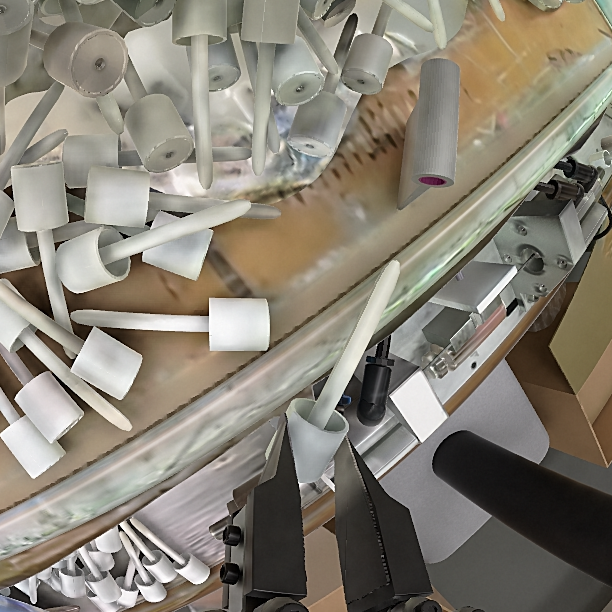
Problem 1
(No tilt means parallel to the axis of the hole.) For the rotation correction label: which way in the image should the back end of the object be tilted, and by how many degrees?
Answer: Right, 17°
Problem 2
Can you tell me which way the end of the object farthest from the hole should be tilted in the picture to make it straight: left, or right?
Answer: Right
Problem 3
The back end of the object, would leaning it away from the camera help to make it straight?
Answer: No
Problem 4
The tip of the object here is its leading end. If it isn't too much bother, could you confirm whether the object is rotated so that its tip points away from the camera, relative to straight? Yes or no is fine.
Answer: No
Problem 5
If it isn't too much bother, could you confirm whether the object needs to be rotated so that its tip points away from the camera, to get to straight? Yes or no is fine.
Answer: Yes
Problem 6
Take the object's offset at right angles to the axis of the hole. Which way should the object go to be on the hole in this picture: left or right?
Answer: right
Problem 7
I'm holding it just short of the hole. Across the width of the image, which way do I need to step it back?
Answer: To the right.
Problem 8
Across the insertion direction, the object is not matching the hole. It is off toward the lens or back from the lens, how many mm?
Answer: Toward the lens, 10.4 mm.
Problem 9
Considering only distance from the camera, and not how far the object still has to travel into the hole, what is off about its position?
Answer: It is too close to the camera
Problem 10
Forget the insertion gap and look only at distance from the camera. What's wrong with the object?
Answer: Too close to the camera.
